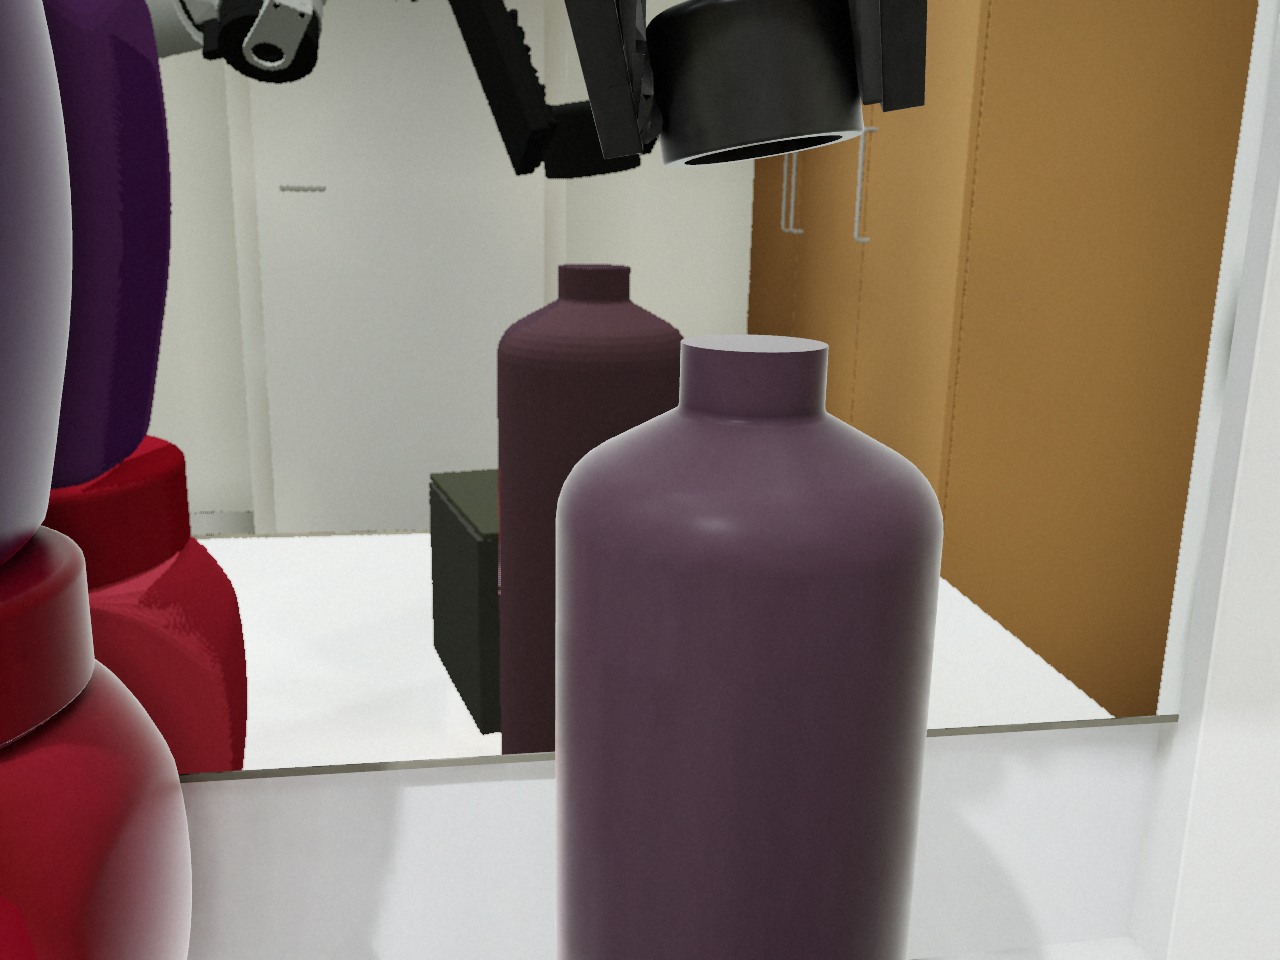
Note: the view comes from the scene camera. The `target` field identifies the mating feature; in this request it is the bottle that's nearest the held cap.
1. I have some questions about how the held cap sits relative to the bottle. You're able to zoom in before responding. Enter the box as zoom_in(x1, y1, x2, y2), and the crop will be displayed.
zoom_in(510, 0, 1070, 560)
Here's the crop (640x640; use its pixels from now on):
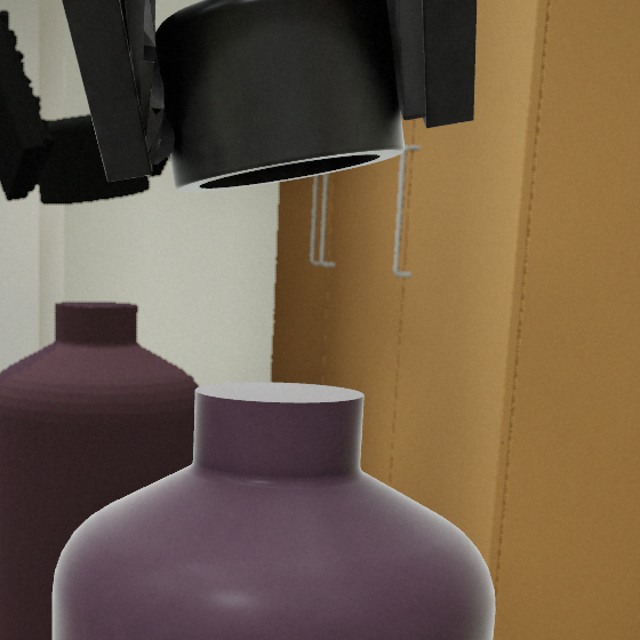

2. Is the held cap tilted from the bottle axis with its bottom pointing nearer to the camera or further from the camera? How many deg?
Nearer, 2 degrees

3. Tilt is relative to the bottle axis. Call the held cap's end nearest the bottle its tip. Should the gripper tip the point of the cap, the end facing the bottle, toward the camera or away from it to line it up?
Away from it

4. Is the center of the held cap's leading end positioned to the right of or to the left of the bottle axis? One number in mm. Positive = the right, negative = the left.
0.0

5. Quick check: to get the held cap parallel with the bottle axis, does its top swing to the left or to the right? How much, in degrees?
Right, 10 degrees

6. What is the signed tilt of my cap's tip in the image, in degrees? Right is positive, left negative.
10°
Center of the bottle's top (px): (279, 391)
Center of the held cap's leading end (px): (288, 172)
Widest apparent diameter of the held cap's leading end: 233 px
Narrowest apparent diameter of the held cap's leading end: 19 px
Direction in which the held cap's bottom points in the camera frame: [0.15, 0.97, 0.18]
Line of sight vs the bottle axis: 83 degrees
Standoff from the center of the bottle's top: 32.7 mm
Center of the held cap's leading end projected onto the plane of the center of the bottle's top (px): (279, 393)
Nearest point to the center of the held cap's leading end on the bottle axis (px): (288, 172)
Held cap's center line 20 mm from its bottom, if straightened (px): (294, 27)
